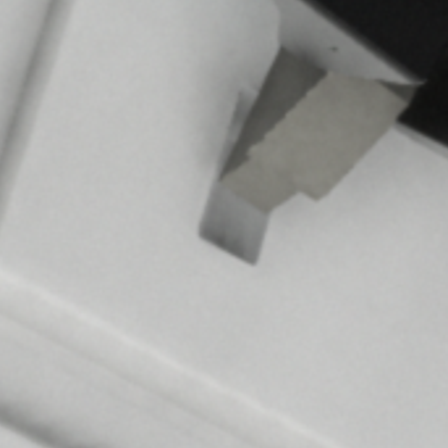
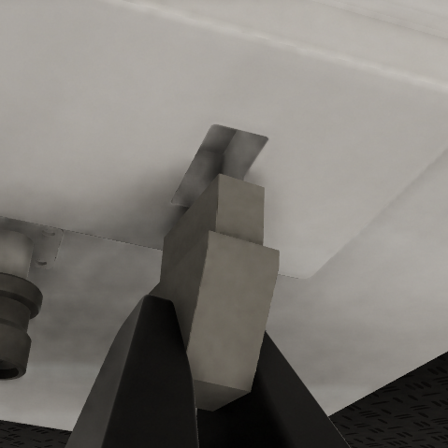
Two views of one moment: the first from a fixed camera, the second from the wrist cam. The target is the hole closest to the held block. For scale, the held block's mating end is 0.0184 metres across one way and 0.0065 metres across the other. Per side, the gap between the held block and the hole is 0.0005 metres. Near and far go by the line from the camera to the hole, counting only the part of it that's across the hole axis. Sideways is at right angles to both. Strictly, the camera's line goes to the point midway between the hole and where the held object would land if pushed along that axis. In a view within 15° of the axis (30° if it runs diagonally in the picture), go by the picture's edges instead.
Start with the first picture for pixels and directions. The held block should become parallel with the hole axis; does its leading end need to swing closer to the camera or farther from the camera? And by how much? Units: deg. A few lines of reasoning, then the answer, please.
Leading end at [272, 132]
10 mm back along its center line: [318, 99]
If it were straight, that would be at [318, 98]
The difference has a component of 0.8 px closer to the camera
At about 7.45 px/mm, that's 0.8 / 7.45 = 0.1 mm
Its back end leans asin(0.1 / 10) = 1° that way, so its leading end points farther from the camera
Answer: closer, 1°
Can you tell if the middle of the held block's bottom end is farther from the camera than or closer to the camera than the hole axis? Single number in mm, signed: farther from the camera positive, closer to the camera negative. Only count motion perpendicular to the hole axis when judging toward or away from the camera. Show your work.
The first picture: leading end at [272, 132], hole at [249, 175]
The second picture: leading end at [210, 214], hole at [215, 173]
Let g be the gap along the axis, d the offset away from the first picture's camera, and s the offset downward in the first picture
s ≈ -2.4 mm
In the first picture it looks 4.6 mm out along the axis: 0.6 g + 0.8 d = 4.6
In the second picture it looks -0.3 mm across the axis (right is positive): -0.75 d - 0.67 s = -0.3
Solving: g = 4.3 mm, d = 2.5 mm
Answer: 2.5
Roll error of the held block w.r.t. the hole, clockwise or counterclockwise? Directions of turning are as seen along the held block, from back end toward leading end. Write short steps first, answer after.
Across its leading end, its midline runs from [248, 115] to [296, 148]
Matched to the hole, that would run from [246, 118] to [297, 145]
So it's rolled about 7° clockwise
Answer: clockwise
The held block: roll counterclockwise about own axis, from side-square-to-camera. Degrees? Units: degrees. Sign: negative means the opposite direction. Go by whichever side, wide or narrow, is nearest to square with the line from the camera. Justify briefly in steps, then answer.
Across its leading end, its midline runs from [248, 115] to [296, 148]
Square to the camera, that would run from [254, 107] to [289, 156]
So it's rolled about 25° counterclockwise
Answer: 25
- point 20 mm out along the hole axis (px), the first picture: [343, 109]
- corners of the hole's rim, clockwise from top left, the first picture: [243, 84], [301, 116], [256, 266], [197, 234]
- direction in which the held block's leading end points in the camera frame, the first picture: [-0.51, 0.31, 0.81]
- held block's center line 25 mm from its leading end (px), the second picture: [199, 388]
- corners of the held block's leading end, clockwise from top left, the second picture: [219, 173], [264, 187], [204, 249], [163, 237]
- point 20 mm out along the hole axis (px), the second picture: [206, 307]
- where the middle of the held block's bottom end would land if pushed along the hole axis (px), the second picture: [212, 187]
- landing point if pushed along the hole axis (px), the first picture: [252, 146]
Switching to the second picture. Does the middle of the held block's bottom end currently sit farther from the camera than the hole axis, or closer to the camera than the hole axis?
farther
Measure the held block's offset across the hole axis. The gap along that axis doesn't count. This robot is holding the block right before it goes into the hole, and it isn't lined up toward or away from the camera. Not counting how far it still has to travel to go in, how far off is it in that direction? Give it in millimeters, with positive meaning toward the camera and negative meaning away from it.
-3.4 mm
